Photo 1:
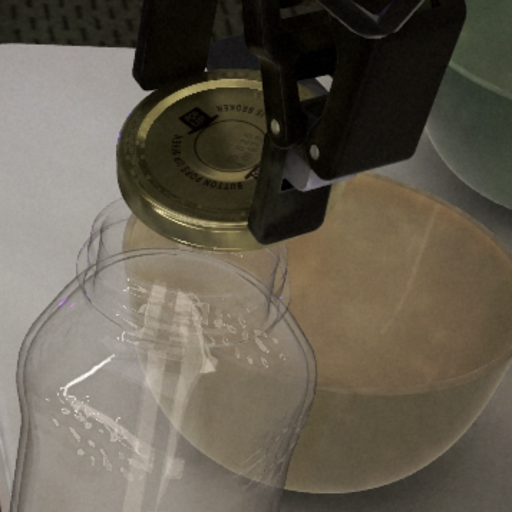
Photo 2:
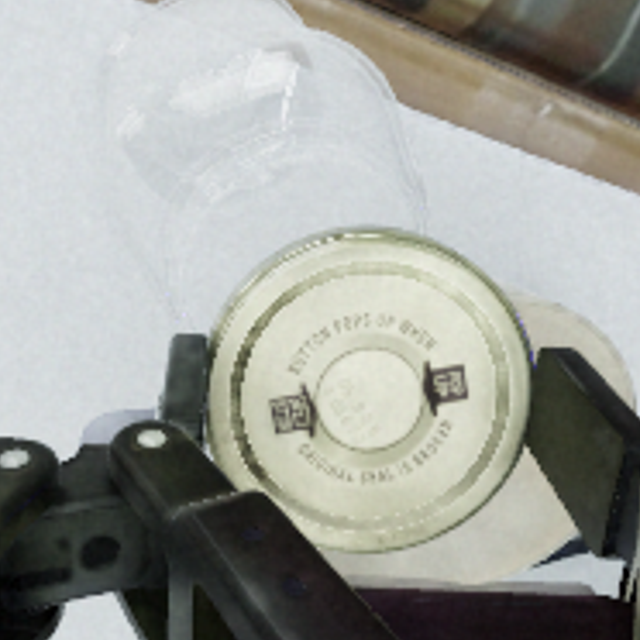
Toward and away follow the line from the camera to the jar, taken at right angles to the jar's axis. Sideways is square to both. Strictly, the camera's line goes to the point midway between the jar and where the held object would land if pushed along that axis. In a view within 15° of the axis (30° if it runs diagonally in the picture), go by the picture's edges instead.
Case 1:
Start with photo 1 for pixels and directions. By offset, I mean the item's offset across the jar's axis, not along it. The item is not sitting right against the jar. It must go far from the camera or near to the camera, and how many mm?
Near to the camera, by 17.6 mm.

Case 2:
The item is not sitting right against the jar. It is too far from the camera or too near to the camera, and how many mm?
Too far from the camera, by 17.6 mm.

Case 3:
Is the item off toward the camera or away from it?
away

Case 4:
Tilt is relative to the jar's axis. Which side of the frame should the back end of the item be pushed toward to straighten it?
Right

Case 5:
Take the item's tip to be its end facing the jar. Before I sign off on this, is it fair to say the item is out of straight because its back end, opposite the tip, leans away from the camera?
No

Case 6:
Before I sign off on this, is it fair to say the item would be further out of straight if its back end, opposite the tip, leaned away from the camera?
No

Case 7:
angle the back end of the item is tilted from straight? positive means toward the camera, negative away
+15°

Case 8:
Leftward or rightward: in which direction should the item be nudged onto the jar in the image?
Leftward

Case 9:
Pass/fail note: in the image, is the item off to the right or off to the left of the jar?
Off to the right
